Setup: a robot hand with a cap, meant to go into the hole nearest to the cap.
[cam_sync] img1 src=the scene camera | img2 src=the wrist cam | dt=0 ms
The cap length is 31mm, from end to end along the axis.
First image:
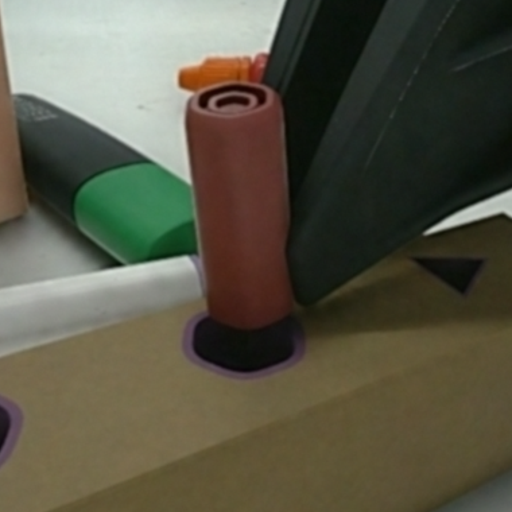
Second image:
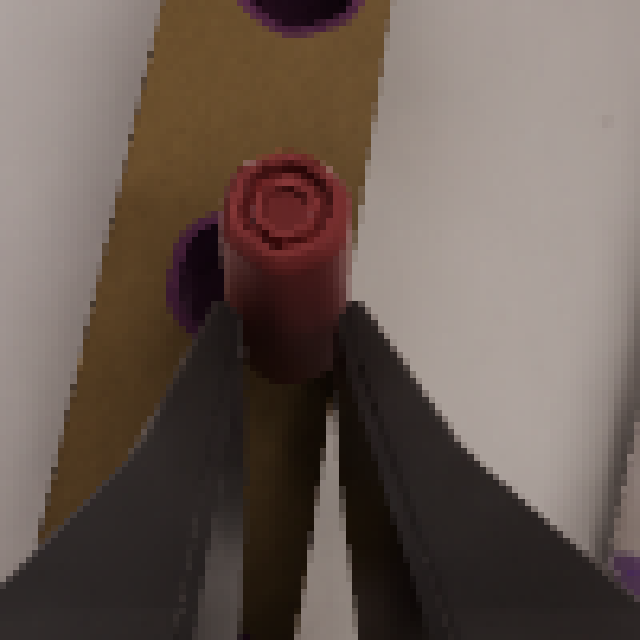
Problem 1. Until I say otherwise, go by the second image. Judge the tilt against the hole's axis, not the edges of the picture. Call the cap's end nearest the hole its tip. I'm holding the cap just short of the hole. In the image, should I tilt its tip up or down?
Up
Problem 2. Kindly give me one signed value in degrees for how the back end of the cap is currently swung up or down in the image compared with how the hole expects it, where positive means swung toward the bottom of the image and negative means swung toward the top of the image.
-8°
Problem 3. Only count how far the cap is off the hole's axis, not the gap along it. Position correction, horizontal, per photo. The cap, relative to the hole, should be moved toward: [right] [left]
Left
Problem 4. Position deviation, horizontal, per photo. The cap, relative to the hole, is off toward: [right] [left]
Right
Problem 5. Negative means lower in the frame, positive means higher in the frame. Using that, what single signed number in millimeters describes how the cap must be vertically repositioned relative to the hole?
+5.3 mm
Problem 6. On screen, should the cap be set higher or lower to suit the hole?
higher
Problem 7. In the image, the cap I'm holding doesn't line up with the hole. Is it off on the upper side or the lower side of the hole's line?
lower
